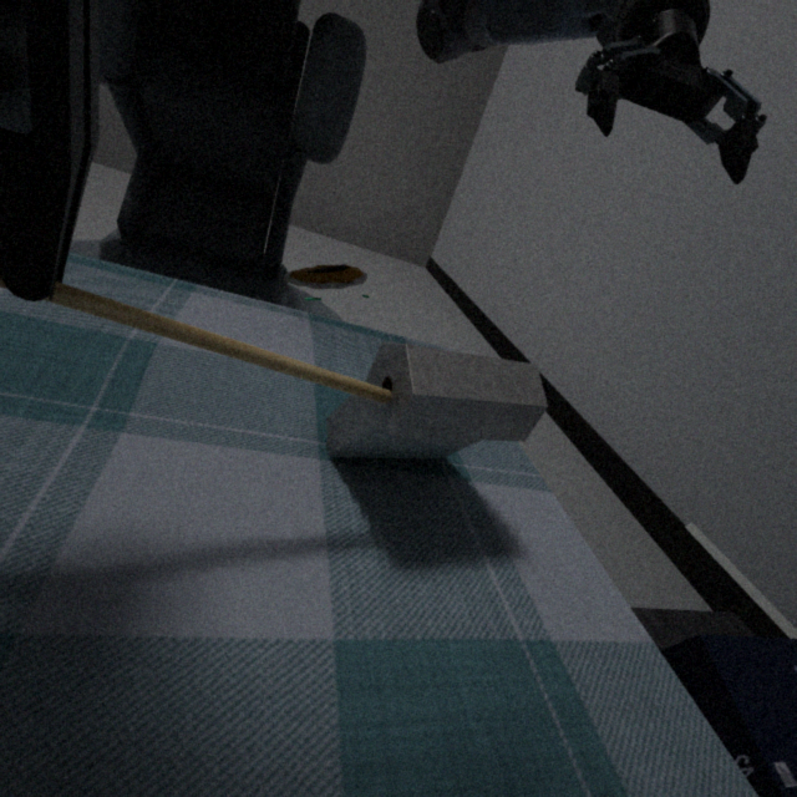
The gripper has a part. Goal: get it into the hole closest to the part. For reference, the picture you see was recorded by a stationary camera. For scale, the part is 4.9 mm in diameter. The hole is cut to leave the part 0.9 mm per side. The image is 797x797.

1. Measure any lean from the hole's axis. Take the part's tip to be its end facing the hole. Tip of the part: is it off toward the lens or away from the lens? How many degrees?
Away from the lens, 3°

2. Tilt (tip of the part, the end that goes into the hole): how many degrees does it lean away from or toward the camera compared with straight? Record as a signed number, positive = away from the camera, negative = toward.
3°

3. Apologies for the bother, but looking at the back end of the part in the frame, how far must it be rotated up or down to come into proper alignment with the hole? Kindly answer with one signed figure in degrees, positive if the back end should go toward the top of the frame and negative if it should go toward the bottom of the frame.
-11°

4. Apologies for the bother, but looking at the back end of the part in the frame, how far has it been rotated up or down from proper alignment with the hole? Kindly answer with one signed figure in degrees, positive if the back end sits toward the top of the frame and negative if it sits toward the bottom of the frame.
+11°

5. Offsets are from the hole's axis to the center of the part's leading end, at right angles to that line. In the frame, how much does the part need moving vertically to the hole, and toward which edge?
3 mm, toward the top edge

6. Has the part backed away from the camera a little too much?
No

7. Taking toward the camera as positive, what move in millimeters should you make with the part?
-2 mm
